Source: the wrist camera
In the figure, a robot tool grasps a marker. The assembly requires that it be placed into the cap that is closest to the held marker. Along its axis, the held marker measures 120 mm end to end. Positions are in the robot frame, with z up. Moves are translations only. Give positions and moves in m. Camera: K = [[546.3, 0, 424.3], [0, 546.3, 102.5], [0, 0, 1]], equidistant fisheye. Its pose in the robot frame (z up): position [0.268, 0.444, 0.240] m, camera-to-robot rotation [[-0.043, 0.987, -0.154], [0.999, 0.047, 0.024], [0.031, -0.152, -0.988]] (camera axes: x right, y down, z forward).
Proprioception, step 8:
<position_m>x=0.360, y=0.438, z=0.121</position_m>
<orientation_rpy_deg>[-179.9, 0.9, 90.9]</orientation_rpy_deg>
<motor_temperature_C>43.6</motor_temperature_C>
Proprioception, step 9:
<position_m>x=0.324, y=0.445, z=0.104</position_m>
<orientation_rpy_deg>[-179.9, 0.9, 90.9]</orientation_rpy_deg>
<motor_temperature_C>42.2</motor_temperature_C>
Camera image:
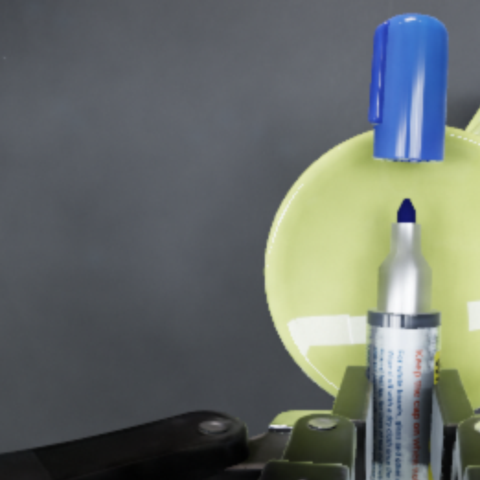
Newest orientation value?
[-179.9, 0.9, 90.9]
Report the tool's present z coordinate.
0.104
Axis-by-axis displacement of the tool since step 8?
x=-0.036, y=0.007, z=-0.017
